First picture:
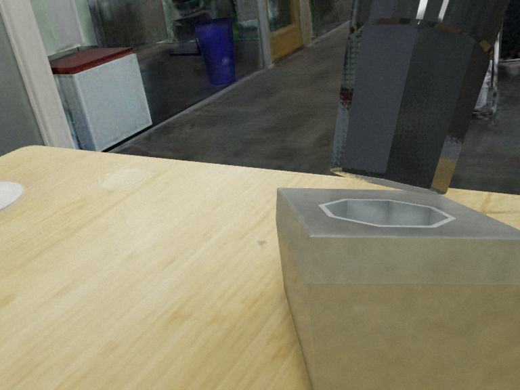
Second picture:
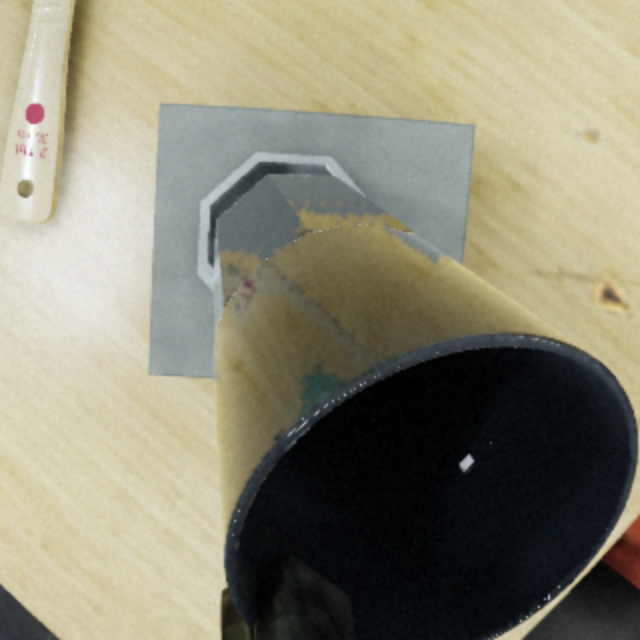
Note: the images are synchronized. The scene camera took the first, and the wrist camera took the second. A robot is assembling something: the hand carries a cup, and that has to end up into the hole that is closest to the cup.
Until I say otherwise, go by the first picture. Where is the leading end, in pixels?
(386, 183)

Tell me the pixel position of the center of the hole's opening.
(384, 211)

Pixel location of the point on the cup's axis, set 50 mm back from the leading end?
(409, 78)

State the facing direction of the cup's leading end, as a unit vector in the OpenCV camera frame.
[-0.22, 0.98, 0.01]

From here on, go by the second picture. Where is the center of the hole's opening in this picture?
(288, 243)

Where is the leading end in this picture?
(293, 249)

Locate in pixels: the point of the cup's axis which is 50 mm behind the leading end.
(335, 323)

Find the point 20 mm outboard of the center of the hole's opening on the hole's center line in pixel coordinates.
(293, 254)

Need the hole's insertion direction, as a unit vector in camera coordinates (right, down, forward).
[0.00, -0.16, 0.99]

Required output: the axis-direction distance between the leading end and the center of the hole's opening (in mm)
13.3 mm

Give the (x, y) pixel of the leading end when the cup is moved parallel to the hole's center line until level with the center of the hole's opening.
(290, 242)

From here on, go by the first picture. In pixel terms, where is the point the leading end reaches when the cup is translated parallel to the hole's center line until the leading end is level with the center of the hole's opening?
(383, 211)

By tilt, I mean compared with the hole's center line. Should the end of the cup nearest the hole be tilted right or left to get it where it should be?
right

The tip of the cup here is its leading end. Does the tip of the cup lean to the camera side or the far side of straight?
It leans to the camera side, by 12°.

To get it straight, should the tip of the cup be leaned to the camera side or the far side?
Lean it 12° to the far side.
